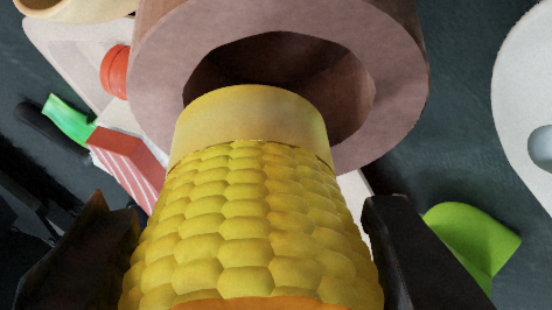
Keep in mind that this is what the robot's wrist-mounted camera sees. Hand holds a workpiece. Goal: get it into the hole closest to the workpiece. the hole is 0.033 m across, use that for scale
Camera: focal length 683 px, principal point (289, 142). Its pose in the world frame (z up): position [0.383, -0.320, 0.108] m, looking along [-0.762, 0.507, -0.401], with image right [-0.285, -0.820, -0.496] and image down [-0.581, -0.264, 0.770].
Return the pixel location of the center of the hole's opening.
(279, 102)
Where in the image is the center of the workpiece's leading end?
(250, 131)
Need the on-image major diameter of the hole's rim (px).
192
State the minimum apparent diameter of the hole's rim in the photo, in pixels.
126
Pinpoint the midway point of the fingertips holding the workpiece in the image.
(252, 208)
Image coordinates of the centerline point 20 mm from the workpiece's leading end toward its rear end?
(251, 232)
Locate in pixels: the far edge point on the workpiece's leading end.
(252, 173)
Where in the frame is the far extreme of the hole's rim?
(278, 159)
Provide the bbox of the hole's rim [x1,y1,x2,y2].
[182, 31, 375, 158]
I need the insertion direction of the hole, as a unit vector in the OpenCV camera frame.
[-0.04, -0.79, 0.61]
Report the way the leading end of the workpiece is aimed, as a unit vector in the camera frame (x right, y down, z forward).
[-0.04, -0.80, 0.60]
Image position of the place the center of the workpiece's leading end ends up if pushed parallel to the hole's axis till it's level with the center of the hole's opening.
(250, 118)
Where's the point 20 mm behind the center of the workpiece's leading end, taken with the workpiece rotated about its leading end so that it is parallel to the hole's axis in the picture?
(250, 231)
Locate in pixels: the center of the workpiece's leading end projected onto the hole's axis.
(279, 115)
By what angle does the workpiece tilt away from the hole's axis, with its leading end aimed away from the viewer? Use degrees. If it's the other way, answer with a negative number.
-1
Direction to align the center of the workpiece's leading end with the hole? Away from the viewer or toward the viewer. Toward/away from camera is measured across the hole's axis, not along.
toward
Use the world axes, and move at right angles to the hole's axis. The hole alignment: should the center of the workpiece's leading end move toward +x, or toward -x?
+x
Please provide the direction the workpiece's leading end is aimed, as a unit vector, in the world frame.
[0.02, 0.55, -0.84]
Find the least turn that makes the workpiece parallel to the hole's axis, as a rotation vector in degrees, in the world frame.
[0, 1, 1]
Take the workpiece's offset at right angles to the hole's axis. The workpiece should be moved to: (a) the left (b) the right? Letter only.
b
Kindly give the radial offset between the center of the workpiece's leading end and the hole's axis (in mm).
6.5
